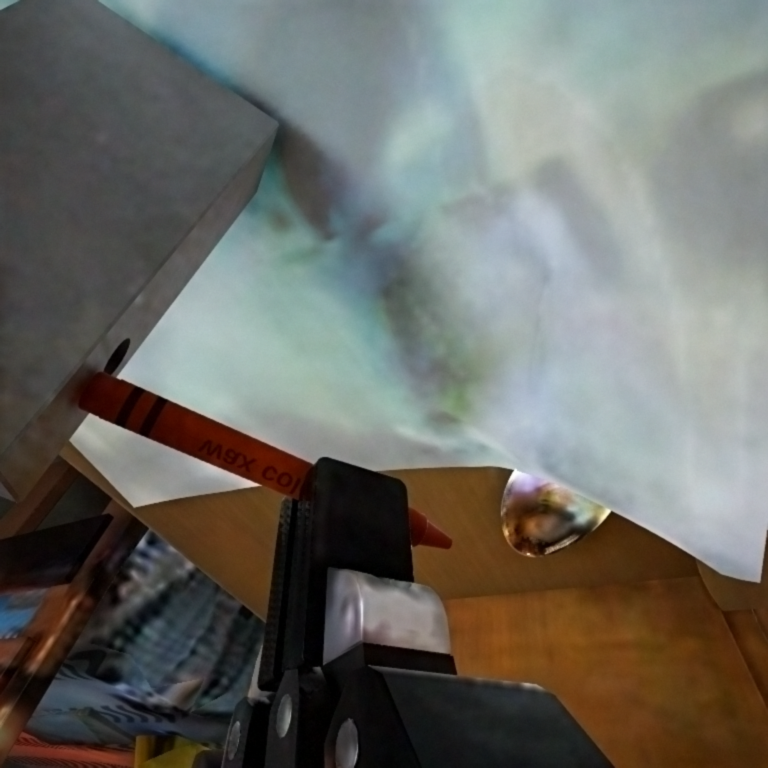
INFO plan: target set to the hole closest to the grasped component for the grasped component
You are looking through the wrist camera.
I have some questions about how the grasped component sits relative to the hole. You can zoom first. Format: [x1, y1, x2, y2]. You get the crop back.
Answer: [0, 230, 330, 560]
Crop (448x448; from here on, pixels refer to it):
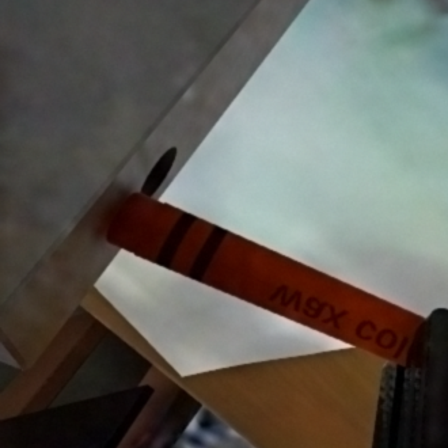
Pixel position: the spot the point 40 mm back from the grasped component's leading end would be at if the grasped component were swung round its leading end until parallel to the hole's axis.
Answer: (384, 341)
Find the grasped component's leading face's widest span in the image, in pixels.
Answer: 60 px
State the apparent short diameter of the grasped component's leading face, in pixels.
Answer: 12 px
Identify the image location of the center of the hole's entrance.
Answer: (158, 175)
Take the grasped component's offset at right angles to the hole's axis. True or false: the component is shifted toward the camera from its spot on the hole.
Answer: True
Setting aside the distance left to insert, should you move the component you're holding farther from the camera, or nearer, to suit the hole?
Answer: Farther
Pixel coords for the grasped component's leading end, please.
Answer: (120, 215)
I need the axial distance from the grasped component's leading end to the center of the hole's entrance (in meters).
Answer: 0.0004 m
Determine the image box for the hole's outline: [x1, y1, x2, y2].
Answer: [138, 146, 176, 203]
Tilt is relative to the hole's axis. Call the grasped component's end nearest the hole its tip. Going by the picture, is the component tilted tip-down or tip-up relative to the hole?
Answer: tip-down
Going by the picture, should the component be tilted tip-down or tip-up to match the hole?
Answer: tip-up
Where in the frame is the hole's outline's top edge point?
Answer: (175, 147)
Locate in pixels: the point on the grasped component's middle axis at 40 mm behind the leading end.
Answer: (387, 330)
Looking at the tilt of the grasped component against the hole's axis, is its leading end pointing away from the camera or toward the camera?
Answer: toward
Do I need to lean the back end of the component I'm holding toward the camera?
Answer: Yes.
